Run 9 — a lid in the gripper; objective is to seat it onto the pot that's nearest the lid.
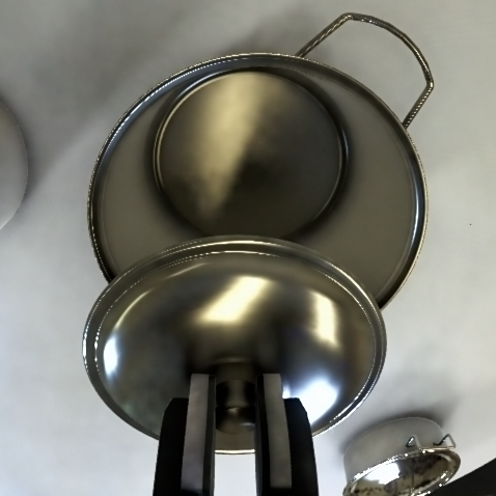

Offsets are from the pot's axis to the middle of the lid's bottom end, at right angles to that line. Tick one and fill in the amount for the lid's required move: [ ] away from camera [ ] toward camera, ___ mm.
Toward camera, 42.2 mm
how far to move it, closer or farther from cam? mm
closer, 42.2 mm
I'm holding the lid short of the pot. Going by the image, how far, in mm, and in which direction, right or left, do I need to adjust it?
10.2 mm, right
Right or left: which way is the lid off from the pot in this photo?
It's off to the left.
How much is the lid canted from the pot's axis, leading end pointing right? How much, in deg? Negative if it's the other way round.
-1
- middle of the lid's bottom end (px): (235, 374)
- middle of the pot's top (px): (262, 235)
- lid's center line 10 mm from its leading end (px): (235, 399)
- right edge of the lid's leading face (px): (383, 363)
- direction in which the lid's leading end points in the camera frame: [0.01, -0.66, 0.75]
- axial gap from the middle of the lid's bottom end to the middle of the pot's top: 10.5 mm
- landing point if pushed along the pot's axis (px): (234, 351)
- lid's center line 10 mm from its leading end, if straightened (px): (235, 399)
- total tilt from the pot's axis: 1°
